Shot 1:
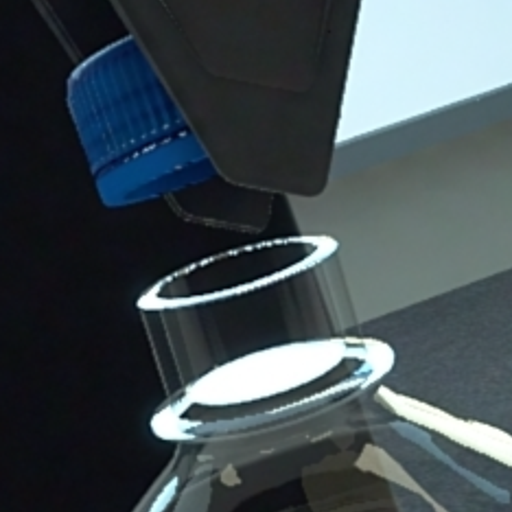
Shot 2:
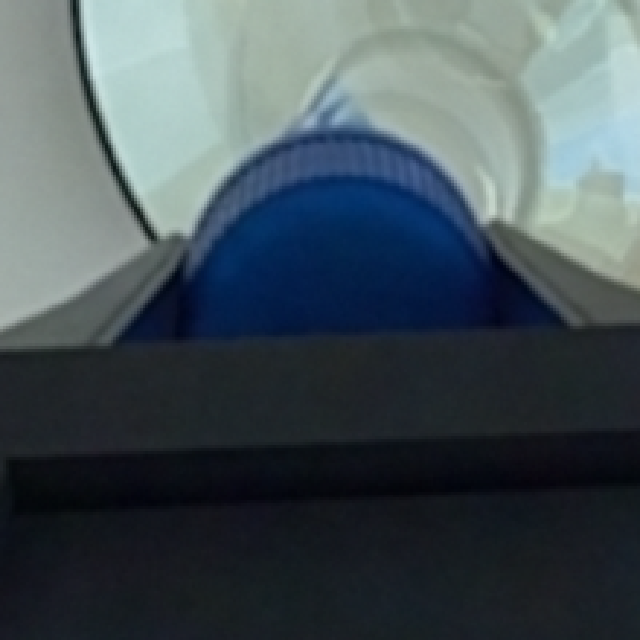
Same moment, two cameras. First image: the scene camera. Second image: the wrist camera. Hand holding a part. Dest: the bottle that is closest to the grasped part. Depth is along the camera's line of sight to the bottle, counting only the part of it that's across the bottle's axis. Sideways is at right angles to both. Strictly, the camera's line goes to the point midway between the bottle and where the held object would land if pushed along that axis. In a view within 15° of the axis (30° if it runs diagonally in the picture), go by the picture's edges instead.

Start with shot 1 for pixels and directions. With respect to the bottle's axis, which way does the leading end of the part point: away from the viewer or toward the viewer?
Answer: Toward
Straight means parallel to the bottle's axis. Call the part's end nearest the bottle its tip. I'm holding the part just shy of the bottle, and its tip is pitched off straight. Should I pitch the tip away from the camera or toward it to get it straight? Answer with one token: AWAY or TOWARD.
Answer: AWAY
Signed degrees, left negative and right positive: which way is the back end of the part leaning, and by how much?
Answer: -4°
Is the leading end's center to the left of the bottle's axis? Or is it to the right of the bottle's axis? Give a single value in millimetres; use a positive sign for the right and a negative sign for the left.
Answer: 2.5
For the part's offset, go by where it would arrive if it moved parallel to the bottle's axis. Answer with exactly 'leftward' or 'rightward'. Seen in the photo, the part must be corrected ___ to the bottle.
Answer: leftward
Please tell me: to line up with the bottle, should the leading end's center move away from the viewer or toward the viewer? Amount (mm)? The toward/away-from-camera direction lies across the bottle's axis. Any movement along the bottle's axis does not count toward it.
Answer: 2.2 mm away
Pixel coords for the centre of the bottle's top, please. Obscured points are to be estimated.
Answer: [235, 269]
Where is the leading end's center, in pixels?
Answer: [224, 161]
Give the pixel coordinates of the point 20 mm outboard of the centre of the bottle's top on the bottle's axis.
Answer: [191, 120]
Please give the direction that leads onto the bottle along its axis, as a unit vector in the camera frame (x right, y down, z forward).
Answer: [0.28, 0.93, 0.24]
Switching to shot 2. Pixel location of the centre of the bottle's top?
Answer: [388, 212]
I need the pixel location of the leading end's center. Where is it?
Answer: [336, 282]
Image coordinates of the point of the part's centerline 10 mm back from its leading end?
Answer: [338, 326]
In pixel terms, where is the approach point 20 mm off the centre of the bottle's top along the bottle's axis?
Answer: [350, 289]
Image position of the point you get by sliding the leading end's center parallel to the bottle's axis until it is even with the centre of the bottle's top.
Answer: [364, 228]
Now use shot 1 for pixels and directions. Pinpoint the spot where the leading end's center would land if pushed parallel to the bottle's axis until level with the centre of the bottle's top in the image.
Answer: [255, 267]
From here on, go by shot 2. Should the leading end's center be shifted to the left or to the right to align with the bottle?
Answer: Right
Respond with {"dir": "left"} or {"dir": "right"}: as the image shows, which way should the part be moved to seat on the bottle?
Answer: {"dir": "right"}
